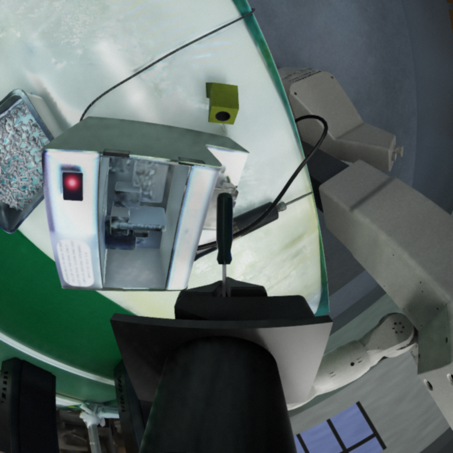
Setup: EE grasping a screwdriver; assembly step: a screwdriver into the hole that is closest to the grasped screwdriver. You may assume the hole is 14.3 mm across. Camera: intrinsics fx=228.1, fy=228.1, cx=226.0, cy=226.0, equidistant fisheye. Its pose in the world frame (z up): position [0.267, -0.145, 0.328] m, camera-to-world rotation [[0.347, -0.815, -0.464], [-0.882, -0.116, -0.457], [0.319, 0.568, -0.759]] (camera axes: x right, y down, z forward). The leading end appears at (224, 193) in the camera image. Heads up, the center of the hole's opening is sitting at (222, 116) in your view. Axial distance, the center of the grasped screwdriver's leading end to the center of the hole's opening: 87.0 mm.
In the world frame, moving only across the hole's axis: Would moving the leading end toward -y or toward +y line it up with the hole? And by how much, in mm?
1.6 mm +y

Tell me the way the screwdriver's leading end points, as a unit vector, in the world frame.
[0.78, 0.08, -0.62]

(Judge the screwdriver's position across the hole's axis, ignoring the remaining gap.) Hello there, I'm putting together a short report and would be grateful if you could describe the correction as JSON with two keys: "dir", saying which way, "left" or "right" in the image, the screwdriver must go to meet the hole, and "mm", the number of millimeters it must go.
{"dir": "left", "mm": 1.7}

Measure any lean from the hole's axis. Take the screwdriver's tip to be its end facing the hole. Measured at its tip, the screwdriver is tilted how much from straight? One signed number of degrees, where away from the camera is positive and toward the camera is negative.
-10°

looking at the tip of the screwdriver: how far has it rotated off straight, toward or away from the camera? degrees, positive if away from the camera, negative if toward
-10°

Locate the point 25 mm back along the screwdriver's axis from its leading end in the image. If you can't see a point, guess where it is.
(224, 222)

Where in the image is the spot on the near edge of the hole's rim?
(222, 111)

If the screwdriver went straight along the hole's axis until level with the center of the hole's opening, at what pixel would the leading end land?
(224, 116)

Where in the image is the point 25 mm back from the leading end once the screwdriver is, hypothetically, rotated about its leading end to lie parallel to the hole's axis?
(224, 221)
